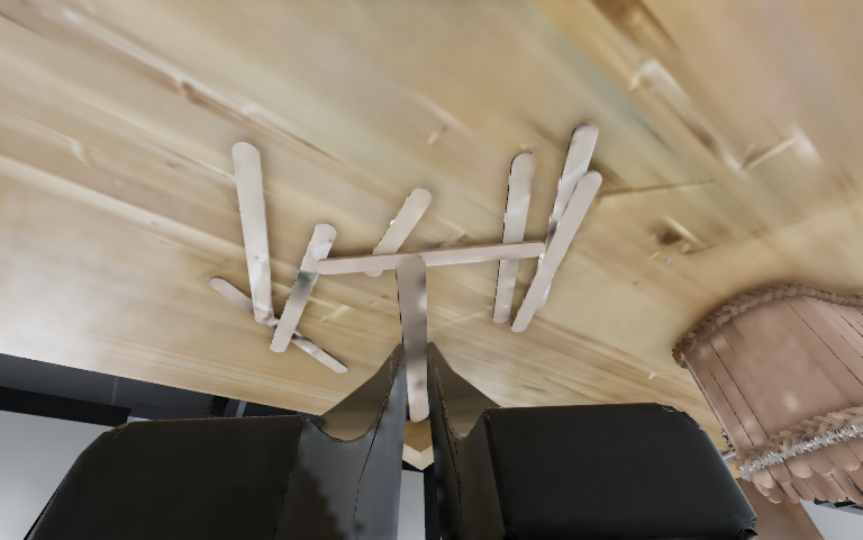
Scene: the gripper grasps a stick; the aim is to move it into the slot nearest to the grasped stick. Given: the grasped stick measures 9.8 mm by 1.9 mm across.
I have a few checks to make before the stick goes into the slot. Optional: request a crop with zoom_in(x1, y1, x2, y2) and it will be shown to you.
zoom_in(370, 360, 490, 480)
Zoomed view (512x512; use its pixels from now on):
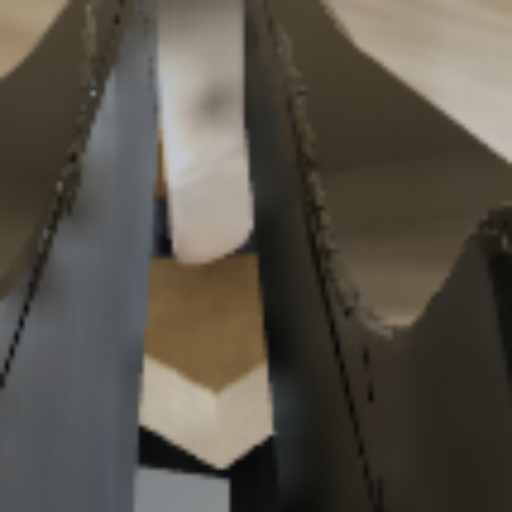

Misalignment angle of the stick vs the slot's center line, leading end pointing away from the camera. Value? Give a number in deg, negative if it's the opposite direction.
-3

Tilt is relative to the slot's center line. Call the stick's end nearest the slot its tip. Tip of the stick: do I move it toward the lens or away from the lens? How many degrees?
Away from the lens, 3°

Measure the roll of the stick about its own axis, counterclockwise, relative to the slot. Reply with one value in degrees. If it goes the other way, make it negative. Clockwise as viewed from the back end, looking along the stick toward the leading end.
19

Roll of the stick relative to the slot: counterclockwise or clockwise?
counterclockwise

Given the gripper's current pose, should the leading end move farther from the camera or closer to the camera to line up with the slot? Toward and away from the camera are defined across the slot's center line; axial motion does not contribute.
farther

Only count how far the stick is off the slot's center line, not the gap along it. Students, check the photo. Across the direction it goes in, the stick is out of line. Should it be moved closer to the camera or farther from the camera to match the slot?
Farther
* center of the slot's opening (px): (212, 224)
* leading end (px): (213, 253)
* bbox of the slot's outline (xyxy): [154, 195, 271, 254]
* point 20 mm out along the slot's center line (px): (208, 158)
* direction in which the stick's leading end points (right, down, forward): [0.00, 0.73, 0.69]
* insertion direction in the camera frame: [0.00, 0.69, 0.72]
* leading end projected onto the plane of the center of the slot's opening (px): (214, 279)
